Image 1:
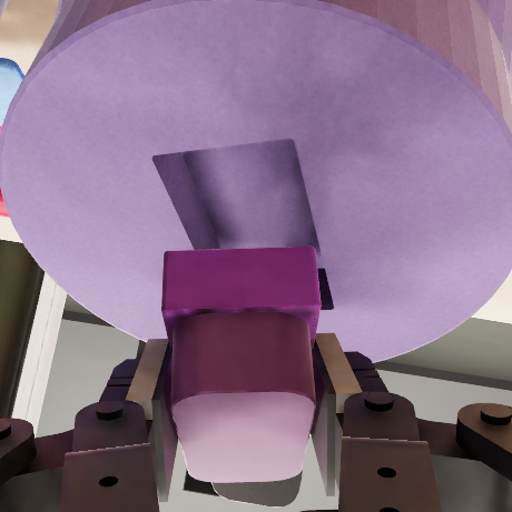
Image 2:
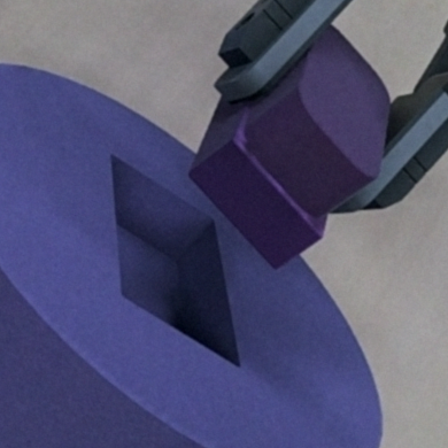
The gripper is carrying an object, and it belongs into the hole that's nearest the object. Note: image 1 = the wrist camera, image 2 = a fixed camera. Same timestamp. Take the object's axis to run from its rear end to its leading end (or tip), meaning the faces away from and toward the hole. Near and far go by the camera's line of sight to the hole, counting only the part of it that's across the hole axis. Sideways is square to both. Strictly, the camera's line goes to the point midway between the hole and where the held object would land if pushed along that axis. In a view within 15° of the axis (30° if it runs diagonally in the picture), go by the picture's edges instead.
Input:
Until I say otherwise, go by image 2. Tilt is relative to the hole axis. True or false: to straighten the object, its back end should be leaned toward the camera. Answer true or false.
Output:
false

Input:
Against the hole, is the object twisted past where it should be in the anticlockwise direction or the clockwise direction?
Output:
clockwise

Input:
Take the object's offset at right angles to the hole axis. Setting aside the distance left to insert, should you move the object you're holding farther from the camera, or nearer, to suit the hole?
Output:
Nearer

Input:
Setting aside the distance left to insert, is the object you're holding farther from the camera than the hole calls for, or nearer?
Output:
Farther

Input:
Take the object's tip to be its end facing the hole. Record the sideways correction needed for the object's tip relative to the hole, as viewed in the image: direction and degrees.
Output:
Right, 10°

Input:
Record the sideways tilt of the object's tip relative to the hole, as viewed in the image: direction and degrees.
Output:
Left, 10°
